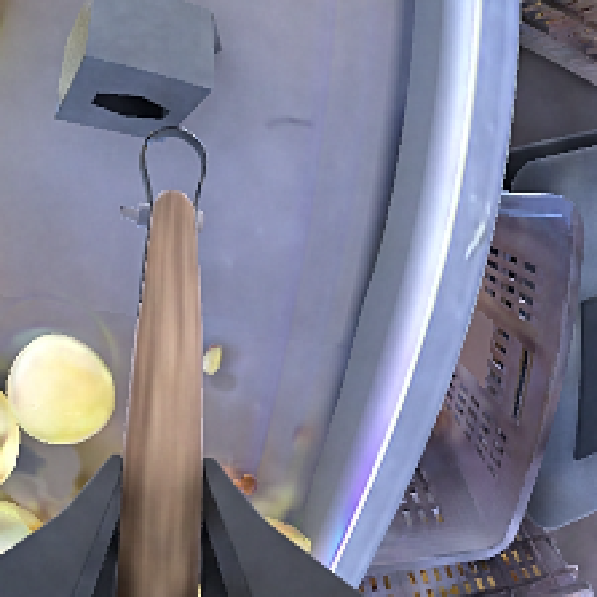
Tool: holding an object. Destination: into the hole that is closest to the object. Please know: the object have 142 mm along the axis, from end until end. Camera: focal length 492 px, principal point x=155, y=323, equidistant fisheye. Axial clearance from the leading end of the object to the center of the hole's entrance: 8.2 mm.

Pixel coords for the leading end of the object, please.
x=174, y=130
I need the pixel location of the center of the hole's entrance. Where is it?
x=131, y=106
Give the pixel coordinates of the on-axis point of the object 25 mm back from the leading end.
x=172, y=202
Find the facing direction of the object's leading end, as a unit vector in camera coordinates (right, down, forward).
[0.04, -0.96, 0.27]
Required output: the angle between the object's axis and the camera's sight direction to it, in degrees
51
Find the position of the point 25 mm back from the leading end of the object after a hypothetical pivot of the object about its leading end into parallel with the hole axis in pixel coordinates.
x=173, y=207
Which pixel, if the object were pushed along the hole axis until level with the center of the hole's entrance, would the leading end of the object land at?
x=175, y=107
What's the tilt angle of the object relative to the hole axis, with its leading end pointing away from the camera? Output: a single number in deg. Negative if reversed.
8
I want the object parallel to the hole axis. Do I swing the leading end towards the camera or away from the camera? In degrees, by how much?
8° towards
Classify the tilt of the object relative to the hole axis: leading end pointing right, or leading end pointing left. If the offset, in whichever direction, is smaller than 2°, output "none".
none
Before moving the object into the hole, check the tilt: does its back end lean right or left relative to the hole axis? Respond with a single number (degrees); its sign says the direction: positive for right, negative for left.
-1
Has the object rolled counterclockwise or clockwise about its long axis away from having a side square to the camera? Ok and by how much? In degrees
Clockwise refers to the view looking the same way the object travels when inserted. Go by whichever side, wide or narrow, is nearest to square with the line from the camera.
10° clockwise
